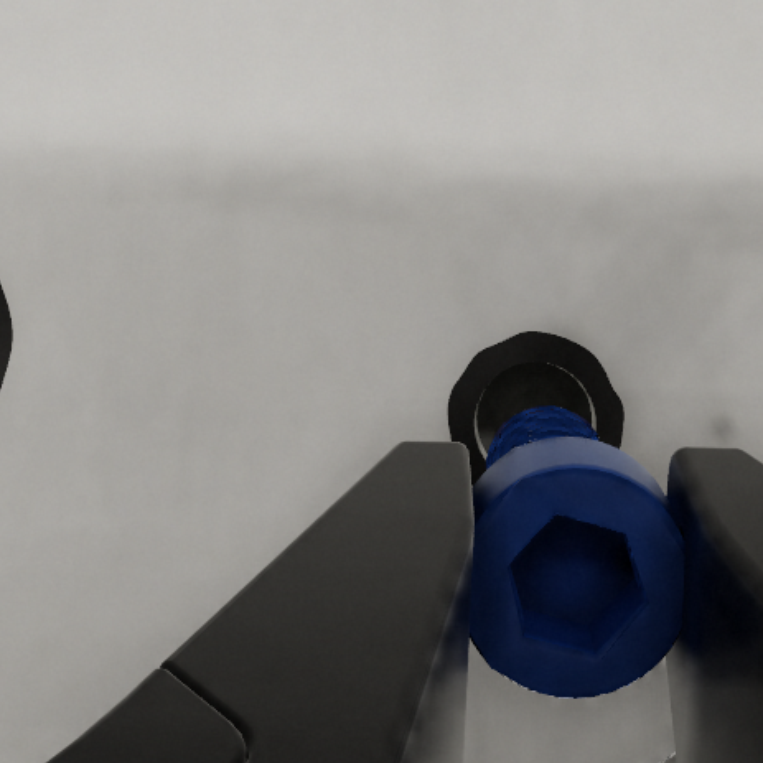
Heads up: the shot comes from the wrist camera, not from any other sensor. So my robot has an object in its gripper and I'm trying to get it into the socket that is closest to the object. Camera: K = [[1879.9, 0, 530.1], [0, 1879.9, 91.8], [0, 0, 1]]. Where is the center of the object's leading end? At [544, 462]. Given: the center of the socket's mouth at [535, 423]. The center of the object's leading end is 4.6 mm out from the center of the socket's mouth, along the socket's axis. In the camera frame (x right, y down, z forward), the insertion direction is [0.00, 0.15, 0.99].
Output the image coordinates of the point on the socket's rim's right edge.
[596, 423]

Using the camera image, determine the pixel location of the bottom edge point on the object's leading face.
[544, 522]

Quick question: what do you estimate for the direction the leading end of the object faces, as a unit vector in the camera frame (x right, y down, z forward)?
[-0.06, -0.03, 1.00]

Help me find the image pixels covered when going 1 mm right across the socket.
13.9

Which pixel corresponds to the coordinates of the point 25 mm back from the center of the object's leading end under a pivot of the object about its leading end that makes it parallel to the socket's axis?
[549, 483]

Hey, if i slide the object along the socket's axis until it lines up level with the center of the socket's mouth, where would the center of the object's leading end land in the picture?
[544, 459]

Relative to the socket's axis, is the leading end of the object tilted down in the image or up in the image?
Up

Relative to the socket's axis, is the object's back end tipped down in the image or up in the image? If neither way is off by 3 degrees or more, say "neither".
Down

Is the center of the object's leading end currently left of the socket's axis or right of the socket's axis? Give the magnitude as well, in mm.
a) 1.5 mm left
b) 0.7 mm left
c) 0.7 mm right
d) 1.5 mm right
c

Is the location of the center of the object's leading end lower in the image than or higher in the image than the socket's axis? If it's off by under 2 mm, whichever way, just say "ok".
Lower

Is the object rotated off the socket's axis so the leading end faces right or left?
Left

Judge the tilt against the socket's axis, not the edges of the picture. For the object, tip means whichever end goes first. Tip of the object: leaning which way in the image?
Left
